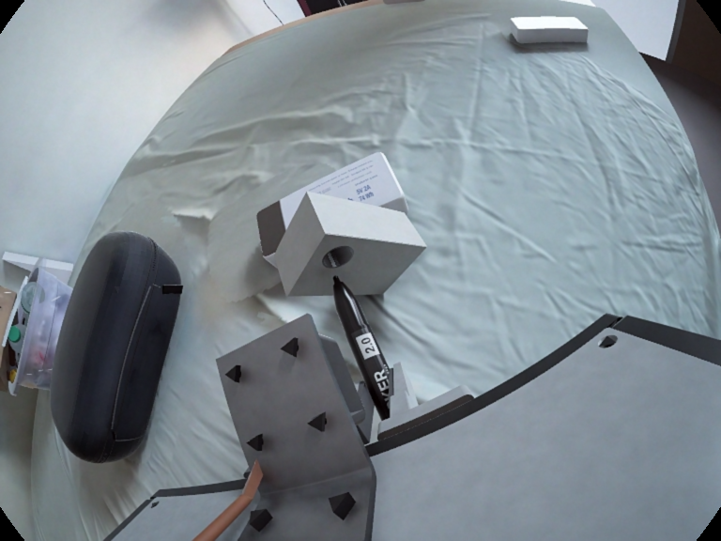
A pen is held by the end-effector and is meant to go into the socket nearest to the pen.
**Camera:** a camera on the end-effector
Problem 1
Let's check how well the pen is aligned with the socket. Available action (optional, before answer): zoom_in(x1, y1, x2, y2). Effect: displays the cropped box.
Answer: zoom_in(250, 230, 400, 380)
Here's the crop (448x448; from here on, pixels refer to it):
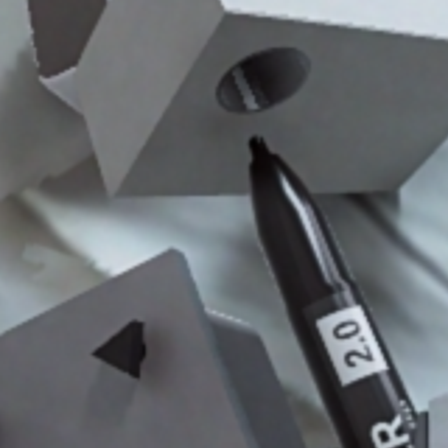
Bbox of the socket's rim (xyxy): [221, 50, 305, 110]

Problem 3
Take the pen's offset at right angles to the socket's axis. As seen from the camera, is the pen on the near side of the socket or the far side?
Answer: far
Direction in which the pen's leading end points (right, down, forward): [-0.38, -0.81, 0.45]

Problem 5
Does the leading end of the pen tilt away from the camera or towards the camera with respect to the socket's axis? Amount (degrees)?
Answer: Towards, 3°
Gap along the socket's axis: 3.0 mm
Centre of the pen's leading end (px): (252, 135)
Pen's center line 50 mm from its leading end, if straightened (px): (349, 354)
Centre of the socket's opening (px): (263, 81)
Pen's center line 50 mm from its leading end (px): (347, 359)

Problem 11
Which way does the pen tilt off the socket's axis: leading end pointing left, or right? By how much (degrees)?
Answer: Right, 1°

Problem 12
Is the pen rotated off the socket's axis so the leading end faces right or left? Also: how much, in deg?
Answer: Right, 1°
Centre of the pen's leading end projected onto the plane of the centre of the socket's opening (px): (248, 123)
